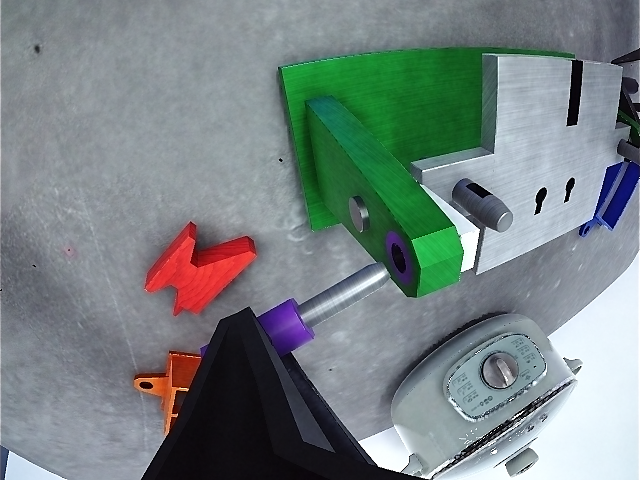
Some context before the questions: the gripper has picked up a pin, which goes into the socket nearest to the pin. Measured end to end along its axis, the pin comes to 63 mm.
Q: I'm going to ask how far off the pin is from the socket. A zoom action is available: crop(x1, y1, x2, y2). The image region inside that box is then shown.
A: crop(260, 190, 440, 370)
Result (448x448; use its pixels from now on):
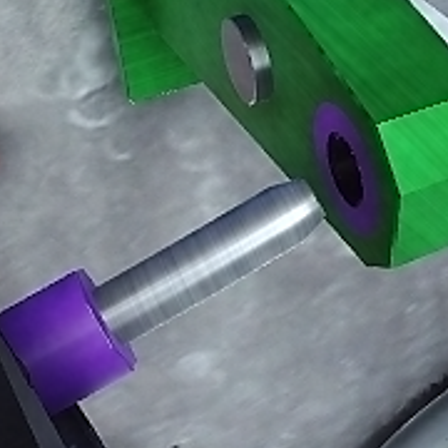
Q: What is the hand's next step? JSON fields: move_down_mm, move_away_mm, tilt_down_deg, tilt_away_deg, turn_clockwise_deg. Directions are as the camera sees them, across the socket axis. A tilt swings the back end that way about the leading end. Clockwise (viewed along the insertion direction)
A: {"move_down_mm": -2.0, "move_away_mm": 2.9, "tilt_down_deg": -12, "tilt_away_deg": -8, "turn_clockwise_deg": 0}
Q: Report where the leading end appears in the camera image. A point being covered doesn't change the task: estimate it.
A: [313, 197]
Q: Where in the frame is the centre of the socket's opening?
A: [345, 169]
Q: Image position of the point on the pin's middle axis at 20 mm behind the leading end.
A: [172, 281]
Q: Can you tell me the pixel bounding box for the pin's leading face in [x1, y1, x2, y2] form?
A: [299, 174, 327, 221]
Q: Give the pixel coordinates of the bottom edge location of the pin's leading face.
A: [327, 221]
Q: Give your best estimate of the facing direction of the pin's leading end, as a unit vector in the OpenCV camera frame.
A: [0.86, -0.50, 0.02]
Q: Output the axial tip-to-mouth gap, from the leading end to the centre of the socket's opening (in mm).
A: 6.1
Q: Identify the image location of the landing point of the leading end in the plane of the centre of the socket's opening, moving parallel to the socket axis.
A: [357, 182]
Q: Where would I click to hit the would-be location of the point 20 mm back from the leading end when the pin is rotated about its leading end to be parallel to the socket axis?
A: [158, 249]
